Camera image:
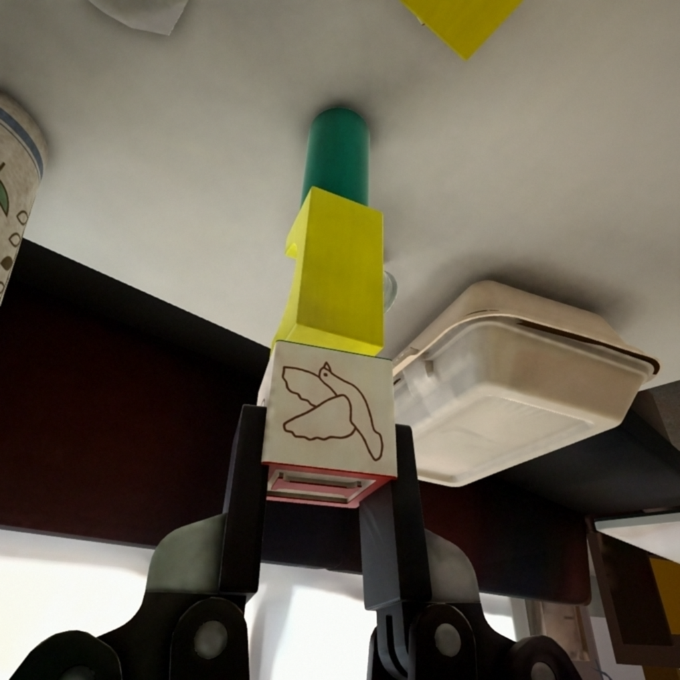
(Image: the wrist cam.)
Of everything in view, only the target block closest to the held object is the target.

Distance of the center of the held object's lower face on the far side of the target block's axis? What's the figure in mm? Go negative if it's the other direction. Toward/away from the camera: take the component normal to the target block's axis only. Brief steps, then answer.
Leading end at (321, 376), target block at (323, 357)
Gap along the axis ≈ 17.3 mm
Pushed straight on, it lands at (324, 323)
Its miss has a component of 33.7 px towards the camera
Scale that way ≈ 1.7 px/mm
Offset = 33.7 / 1.7 = 19.8 mm
So: -19.8
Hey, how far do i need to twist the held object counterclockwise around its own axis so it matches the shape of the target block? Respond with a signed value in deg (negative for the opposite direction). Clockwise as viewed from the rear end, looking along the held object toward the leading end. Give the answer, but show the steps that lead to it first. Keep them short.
Across its leading end, its midline runs from (266, 367) to (373, 385)
Matched to the target block, that would run from (268, 364) to (370, 388)
So it's rolled about 7° counterclockwise
So: -7
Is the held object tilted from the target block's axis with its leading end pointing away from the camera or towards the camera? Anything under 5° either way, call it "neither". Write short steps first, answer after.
Leading end at (321, 376)
20 mm back along its center line: (317, 448)
If it were straight, that would be at (316, 448)
The difference has a component of 0.4 px towards the camera
At about 1.33 px/mm, that's 0.4 / 1.33 = 0.3 mm
Its rear end leans asin(0.3 / 20) = 1° that way, so its leading end points away from the camera
So: neither
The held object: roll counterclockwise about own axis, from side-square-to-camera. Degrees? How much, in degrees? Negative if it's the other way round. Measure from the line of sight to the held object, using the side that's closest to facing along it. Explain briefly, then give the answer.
Across its leading end, its midline runs from (266, 367) to (373, 385)
Square to the camera, that would run from (265, 374) to (376, 379)
So it's rolled about 13° clockwise
So: -13
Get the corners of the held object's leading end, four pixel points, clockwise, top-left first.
(276, 338), (393, 359), (356, 406), (258, 392)
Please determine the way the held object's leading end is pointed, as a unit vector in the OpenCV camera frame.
[0.02, -0.84, 0.54]
